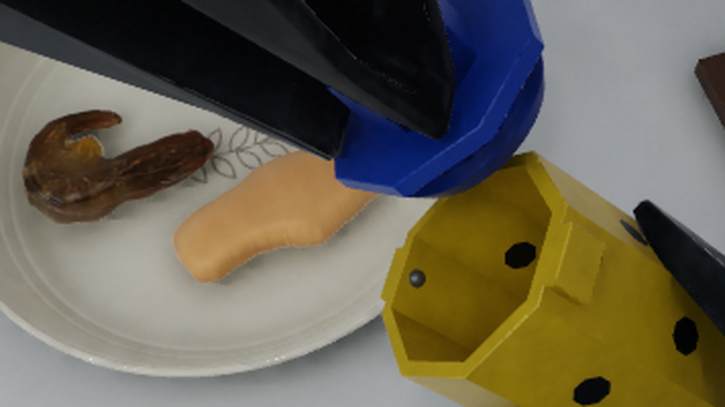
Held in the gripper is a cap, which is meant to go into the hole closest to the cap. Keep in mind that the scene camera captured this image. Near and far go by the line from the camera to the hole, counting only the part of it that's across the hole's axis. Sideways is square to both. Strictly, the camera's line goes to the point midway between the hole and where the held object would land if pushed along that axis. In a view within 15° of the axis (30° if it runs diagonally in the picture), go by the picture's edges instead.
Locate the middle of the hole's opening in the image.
(464, 264)

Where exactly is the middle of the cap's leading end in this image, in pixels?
(470, 124)

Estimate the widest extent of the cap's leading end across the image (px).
188

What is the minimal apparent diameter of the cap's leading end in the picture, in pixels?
102

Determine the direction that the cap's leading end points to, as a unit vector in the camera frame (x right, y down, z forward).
[0.69, 0.48, 0.55]

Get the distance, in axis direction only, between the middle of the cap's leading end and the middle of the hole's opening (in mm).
7.1

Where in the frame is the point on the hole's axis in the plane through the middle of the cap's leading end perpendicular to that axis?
(437, 249)

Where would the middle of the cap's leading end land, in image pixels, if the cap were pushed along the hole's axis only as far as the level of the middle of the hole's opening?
(495, 141)

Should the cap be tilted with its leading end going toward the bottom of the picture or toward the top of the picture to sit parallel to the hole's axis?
up

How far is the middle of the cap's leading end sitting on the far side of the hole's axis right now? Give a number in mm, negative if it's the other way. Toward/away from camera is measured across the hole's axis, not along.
14.4

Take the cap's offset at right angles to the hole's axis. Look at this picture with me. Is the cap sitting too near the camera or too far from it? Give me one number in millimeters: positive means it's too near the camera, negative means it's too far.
-14.4 mm

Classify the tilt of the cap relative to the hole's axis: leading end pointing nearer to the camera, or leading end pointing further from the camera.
further

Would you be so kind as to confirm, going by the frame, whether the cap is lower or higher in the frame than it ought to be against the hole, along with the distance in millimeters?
Higher, 23.3 mm

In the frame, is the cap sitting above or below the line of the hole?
Above
